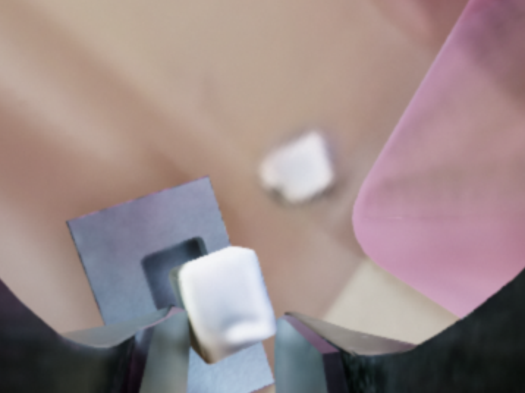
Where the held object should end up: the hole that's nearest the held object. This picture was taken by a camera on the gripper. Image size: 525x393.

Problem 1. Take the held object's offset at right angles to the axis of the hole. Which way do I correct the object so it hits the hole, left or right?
left
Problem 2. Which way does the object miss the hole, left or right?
right
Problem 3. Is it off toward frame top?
No
